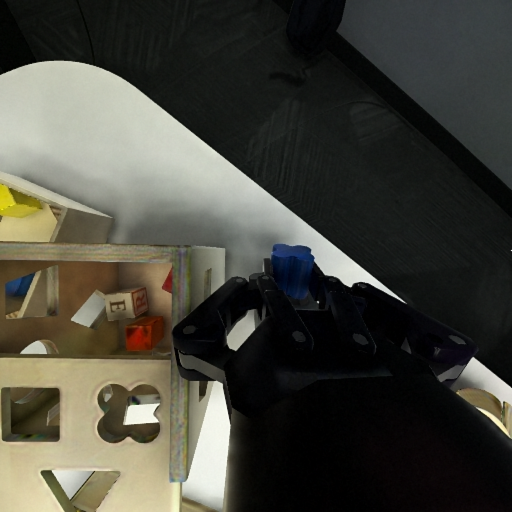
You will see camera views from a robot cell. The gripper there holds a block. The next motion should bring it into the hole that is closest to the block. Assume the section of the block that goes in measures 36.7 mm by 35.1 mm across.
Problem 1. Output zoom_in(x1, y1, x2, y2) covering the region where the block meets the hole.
zoom_in(240, 220, 340, 320)
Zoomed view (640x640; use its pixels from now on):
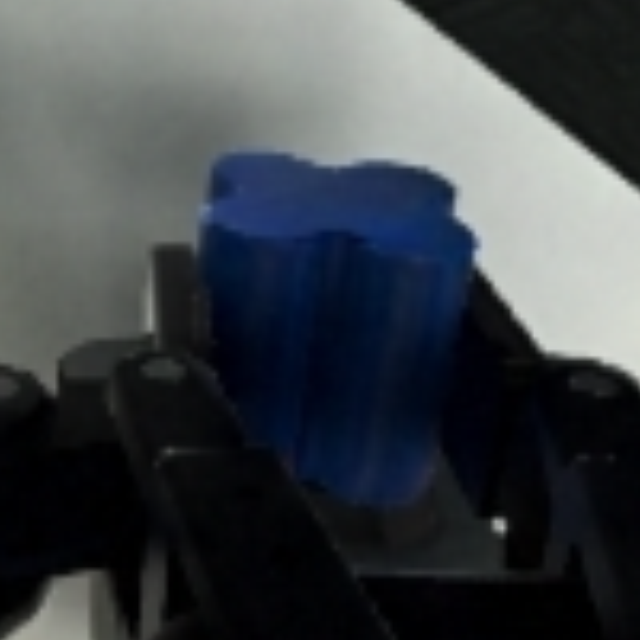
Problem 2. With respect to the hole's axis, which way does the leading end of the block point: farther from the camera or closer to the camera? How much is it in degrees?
3.6° closer
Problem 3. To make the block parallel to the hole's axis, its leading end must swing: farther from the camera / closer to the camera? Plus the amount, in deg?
3.6° farther
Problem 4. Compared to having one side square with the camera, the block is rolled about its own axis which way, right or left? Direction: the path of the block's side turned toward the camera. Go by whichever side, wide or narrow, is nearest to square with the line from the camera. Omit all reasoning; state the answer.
right
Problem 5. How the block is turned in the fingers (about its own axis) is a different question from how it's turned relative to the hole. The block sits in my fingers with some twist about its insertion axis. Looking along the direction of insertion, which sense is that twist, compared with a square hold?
Clockwise
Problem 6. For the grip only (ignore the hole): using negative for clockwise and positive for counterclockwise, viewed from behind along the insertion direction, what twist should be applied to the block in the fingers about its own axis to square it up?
7.4°
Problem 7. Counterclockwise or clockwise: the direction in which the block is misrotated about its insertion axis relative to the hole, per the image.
clockwise
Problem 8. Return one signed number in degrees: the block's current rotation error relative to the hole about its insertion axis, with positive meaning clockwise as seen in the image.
9.6
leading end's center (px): x=302, y=433
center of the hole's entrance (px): x=297, y=466
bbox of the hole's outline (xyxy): [174, 398, 431, 546]
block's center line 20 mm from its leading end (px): x=316, y=320
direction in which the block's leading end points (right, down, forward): [-0.04, 0.91, 0.40]
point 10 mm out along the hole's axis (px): x=304, y=415
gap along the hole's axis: 7 mm
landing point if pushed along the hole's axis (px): x=297, y=467
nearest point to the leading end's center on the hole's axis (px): x=302, y=432
